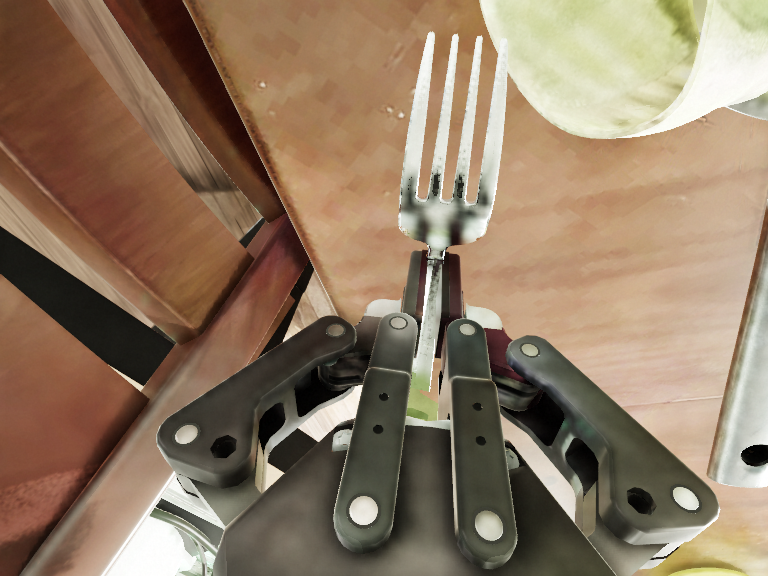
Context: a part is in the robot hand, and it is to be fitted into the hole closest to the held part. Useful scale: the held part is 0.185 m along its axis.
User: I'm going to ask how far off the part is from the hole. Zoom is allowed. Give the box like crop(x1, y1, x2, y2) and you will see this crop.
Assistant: crop(330, 280, 510, 460)
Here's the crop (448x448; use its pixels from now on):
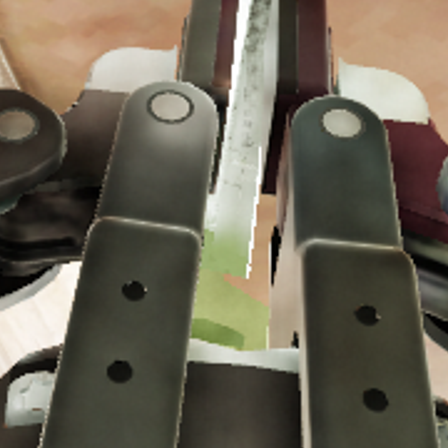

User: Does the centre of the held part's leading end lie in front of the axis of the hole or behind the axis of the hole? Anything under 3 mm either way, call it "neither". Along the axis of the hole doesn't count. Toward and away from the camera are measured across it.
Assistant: neither

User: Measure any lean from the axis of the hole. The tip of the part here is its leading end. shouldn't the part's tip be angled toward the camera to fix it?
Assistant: yes
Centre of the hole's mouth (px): (200,329)
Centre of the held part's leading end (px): (208,269)
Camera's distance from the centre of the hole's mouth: 27.4 cm

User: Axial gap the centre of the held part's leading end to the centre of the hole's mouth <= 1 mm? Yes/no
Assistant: No
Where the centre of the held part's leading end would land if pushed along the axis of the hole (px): (200,329)
